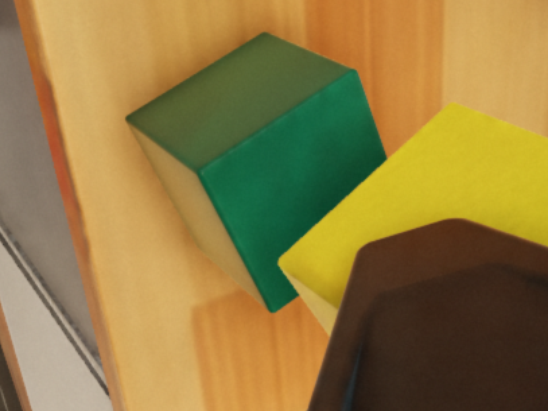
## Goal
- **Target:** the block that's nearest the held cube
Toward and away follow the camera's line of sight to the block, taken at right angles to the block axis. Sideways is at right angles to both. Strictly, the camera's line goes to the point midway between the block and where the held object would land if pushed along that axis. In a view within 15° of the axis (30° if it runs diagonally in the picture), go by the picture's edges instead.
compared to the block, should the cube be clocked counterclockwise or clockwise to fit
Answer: clockwise

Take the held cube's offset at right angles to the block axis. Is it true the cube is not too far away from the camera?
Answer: Yes
